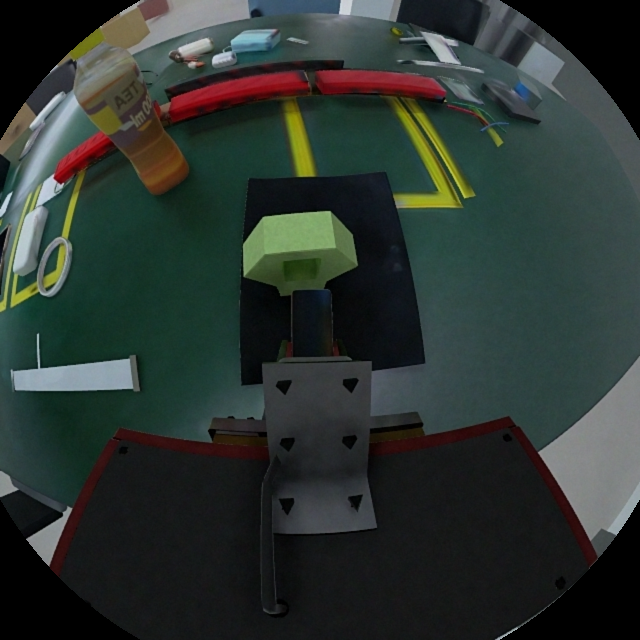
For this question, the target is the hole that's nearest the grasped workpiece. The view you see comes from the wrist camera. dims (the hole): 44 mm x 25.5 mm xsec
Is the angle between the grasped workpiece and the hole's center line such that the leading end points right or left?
Right
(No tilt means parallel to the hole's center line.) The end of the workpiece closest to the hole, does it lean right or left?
It leans right.
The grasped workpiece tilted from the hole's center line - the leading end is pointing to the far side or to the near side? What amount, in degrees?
Near side, 0.2 degrees
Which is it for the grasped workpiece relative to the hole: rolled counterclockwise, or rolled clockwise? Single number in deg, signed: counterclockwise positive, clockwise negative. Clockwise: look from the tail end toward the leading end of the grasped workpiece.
0.8
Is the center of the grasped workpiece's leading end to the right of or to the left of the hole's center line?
Right
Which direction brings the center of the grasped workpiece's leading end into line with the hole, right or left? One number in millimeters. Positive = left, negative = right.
4.9
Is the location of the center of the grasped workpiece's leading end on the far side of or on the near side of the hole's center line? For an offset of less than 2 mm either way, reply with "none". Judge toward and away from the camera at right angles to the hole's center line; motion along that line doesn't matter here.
none
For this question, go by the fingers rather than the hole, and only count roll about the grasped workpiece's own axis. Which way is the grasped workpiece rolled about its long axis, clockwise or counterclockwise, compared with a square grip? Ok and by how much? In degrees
Clockwise, 0.3 degrees
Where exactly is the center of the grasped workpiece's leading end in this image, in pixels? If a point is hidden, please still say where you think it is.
(310, 296)
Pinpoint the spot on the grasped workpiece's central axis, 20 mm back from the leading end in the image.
(311, 325)
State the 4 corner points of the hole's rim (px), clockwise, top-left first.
(279, 261), (321, 257), (317, 278), (284, 281)
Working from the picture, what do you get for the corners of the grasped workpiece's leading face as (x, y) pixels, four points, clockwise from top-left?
(291, 288), (331, 288), (326, 301), (295, 302)
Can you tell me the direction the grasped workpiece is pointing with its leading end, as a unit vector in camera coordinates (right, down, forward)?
[-0.02, -0.99, 0.12]
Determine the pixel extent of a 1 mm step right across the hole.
1.5
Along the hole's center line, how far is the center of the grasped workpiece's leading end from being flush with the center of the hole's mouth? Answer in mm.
18.1 mm
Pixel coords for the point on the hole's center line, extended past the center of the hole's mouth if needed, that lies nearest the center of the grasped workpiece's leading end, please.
(303, 296)
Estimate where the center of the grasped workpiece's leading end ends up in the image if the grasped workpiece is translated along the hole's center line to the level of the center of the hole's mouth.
(308, 270)
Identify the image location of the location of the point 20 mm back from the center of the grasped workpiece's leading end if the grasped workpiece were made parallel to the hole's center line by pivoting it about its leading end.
(314, 325)
